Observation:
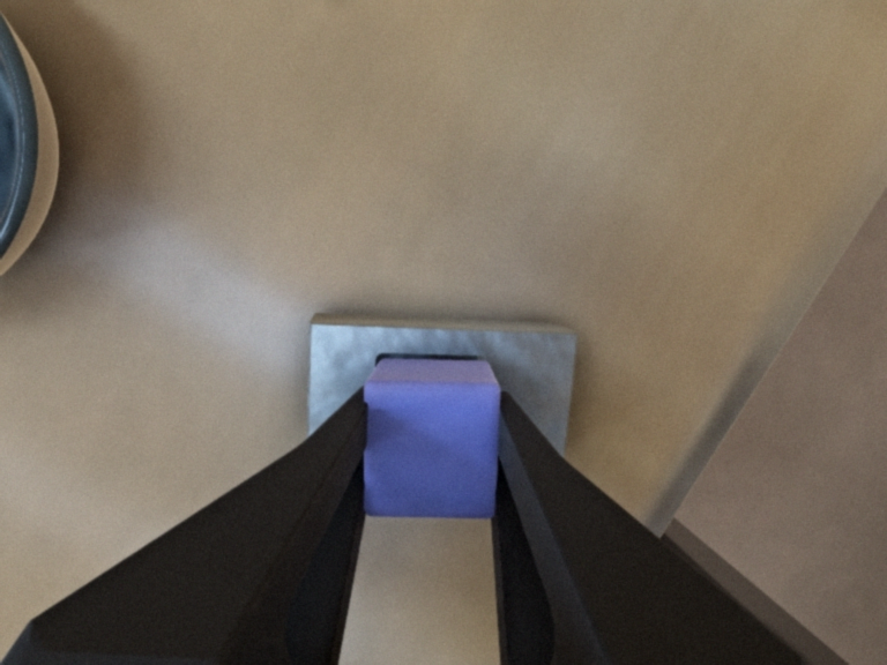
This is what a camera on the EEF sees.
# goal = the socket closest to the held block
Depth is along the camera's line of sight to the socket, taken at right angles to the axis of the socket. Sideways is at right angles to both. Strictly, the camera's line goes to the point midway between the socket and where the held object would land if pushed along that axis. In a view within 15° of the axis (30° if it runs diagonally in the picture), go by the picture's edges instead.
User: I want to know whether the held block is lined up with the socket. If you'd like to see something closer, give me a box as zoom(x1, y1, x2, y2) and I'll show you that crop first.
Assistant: zoom(310, 300, 530, 520)
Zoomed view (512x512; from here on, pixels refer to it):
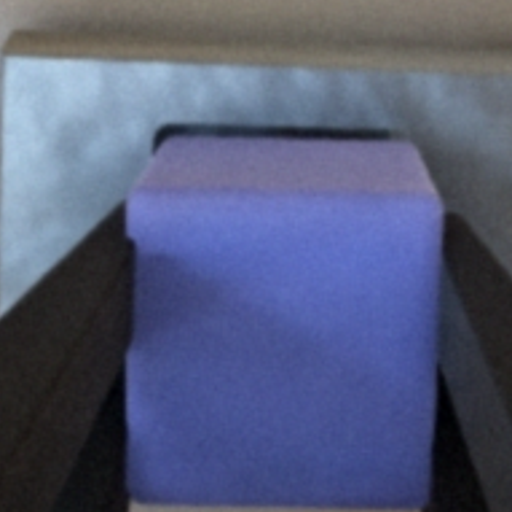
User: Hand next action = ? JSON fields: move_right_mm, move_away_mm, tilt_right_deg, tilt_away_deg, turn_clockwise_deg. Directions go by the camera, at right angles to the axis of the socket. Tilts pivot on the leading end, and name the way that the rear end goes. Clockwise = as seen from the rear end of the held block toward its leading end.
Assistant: {"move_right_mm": -0.6, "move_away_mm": 0.1, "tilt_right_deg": 8, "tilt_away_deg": 5, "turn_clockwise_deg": 2}
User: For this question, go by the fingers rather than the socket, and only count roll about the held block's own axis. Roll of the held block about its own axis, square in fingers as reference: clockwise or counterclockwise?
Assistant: counterclockwise
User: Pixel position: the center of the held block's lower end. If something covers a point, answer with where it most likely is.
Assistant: [287, 268]
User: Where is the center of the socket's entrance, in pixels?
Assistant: [278, 261]
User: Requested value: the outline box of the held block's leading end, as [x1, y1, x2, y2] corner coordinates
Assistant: [160, 133, 417, 398]
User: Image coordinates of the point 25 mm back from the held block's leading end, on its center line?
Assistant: [281, 352]
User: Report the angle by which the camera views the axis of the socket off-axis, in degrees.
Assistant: 20.5°
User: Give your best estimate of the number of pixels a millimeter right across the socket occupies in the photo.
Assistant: 8.7
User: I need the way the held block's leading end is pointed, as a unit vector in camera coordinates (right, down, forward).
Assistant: [0.00, -0.14, 0.99]
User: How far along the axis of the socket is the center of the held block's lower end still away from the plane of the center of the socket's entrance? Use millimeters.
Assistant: 3.2 mm
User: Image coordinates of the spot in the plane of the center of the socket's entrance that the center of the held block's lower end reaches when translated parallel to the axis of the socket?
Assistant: [282, 258]
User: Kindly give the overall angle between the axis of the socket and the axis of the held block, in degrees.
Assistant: 9.9°
